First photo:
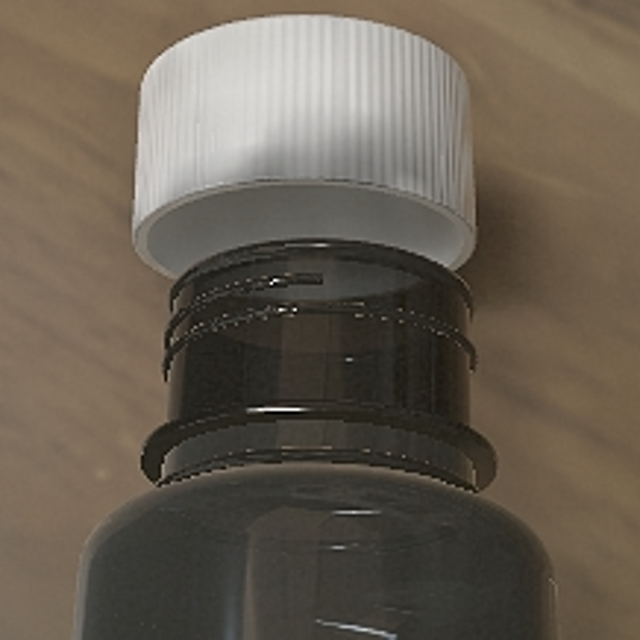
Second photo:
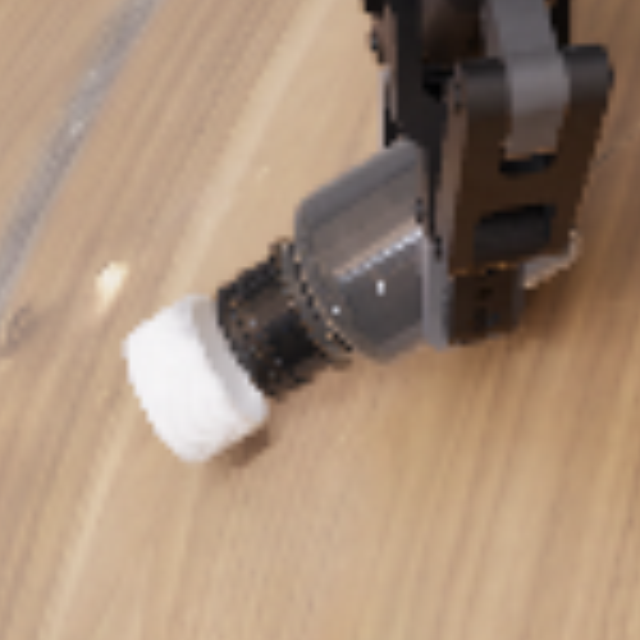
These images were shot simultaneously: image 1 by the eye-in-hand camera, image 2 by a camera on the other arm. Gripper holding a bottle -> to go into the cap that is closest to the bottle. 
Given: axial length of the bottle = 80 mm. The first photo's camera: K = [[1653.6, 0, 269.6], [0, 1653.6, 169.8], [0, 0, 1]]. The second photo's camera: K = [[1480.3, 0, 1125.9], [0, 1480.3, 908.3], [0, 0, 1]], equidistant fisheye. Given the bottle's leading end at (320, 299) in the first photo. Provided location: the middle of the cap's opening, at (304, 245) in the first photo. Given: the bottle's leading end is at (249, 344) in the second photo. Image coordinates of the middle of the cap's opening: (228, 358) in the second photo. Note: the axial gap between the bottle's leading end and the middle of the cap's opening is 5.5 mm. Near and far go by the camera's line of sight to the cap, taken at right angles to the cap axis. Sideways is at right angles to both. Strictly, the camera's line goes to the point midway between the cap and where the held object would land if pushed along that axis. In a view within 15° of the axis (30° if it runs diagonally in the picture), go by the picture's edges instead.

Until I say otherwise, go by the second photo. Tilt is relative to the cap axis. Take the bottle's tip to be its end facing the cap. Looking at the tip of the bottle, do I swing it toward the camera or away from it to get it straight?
Toward
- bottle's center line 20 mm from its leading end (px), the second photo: (318, 299)

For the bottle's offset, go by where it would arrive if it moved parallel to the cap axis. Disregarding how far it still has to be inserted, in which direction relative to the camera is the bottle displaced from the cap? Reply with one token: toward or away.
away
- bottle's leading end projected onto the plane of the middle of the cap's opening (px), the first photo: (320, 251)

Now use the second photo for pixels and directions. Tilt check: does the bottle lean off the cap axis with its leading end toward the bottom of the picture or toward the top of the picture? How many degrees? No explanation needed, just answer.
down, 2.3 degrees

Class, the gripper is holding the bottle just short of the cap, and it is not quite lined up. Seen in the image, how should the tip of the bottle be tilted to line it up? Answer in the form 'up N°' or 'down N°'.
up 2.3°
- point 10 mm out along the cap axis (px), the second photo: (263, 336)
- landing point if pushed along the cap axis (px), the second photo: (230, 356)
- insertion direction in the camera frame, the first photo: [0.01, -0.91, 0.41]

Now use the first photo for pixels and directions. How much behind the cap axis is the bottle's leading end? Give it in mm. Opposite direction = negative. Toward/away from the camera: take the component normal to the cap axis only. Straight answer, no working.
2
